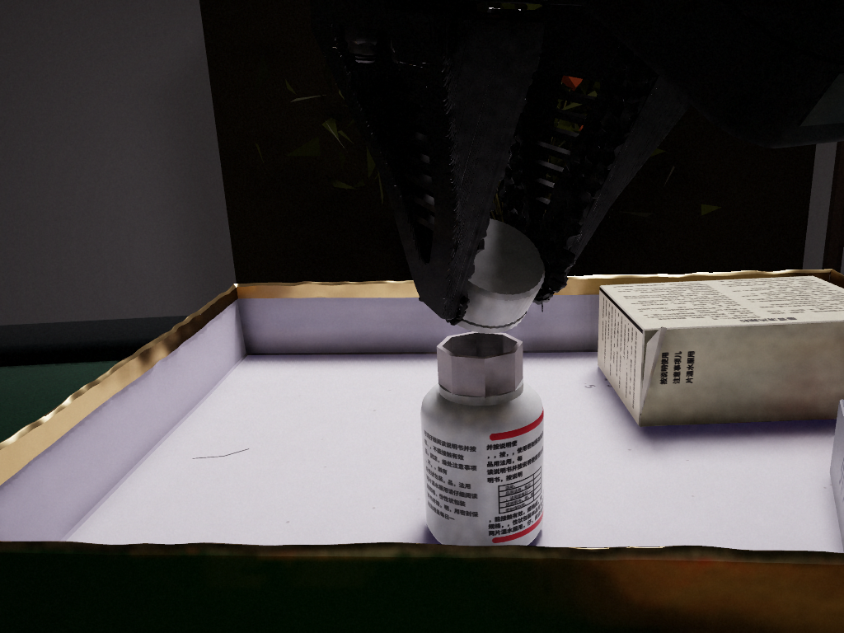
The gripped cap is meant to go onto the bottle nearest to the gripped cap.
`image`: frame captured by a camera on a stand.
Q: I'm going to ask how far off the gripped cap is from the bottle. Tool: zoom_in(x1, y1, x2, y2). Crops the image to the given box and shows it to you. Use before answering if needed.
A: zoom_in(360, 190, 550, 380)
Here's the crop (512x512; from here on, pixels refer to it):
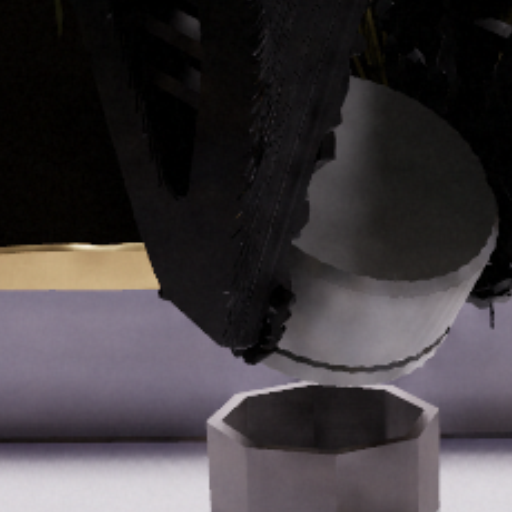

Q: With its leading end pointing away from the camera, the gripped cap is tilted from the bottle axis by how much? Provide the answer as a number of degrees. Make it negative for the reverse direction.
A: 34

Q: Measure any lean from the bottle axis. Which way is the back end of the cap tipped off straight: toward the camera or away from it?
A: The back end is tipped toward the camera.

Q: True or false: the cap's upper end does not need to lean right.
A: true
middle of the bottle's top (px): (323, 415)
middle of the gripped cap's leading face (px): (313, 273)
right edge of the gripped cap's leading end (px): (449, 301)
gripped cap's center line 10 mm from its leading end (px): (345, 209)
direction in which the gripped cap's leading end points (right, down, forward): [-0.26, 0.61, 0.75]
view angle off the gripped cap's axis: 45°
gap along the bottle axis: 15.5 mm
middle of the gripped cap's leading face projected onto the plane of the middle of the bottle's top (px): (317, 415)
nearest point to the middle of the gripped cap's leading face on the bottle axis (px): (319, 273)
